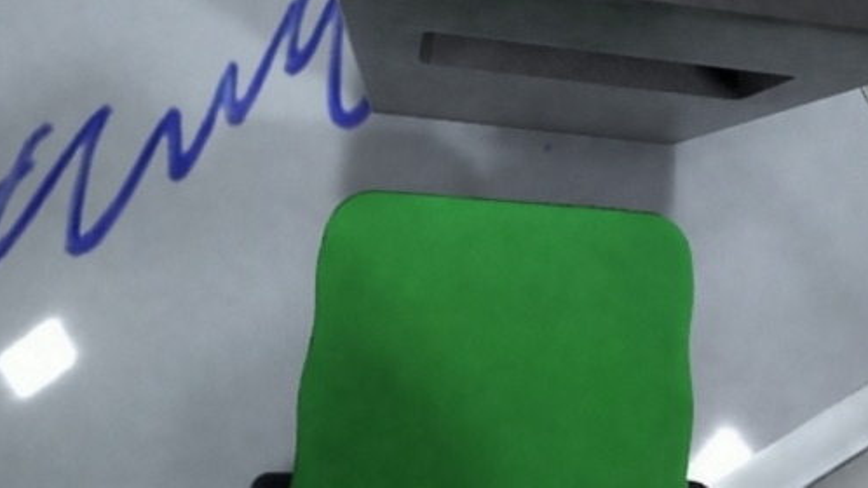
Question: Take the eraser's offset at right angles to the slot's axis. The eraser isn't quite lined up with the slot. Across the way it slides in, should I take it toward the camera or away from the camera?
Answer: toward
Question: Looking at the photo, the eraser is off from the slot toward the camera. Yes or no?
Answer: No
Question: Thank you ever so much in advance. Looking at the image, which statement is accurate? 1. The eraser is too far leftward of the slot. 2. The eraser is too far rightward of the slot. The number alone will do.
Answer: 1
